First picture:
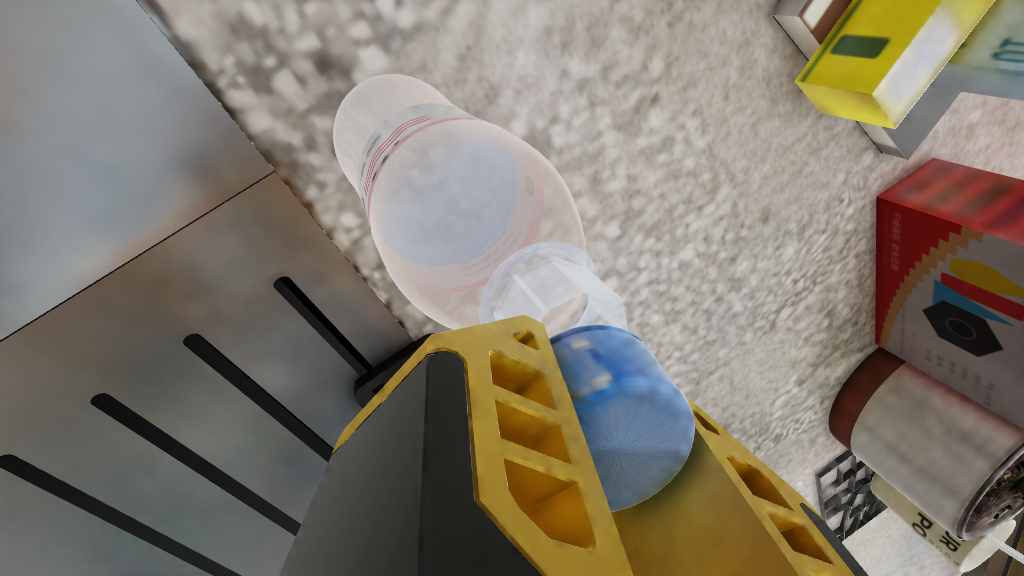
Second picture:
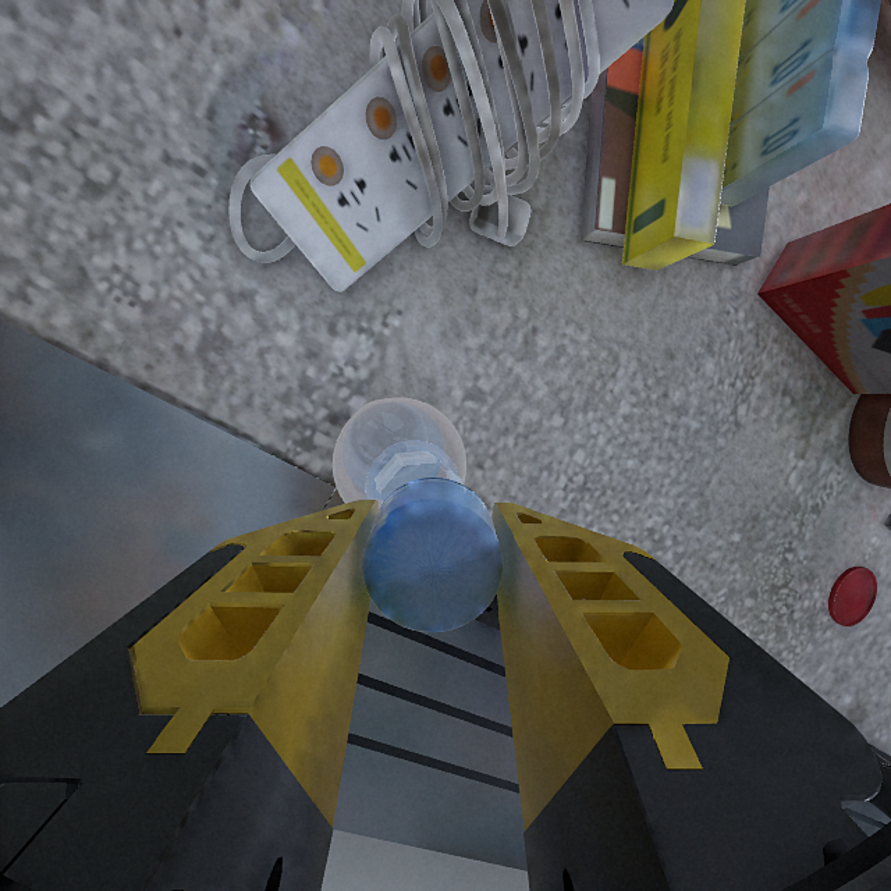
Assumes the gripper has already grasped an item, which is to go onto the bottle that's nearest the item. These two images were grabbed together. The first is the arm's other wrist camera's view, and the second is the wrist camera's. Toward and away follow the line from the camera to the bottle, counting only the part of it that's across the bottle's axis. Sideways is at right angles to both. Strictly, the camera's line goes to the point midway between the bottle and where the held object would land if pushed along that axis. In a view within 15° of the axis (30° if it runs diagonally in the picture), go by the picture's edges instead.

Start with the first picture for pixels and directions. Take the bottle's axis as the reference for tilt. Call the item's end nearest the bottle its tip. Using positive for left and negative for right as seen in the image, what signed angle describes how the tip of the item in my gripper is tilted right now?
-6°

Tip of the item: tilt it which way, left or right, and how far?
6° to the left

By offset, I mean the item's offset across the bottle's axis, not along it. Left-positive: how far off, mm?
5.6 mm

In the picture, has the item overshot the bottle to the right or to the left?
It has overshot to the left.

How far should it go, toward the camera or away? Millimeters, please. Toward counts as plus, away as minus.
+4.4 mm

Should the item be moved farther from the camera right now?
No

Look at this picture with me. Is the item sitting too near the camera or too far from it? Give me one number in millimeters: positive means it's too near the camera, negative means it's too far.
-4.4 mm

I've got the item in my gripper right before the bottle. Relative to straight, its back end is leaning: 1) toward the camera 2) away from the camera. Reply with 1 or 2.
1

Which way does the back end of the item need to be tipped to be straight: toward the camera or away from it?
The back end needs to be tipped away from the camera.
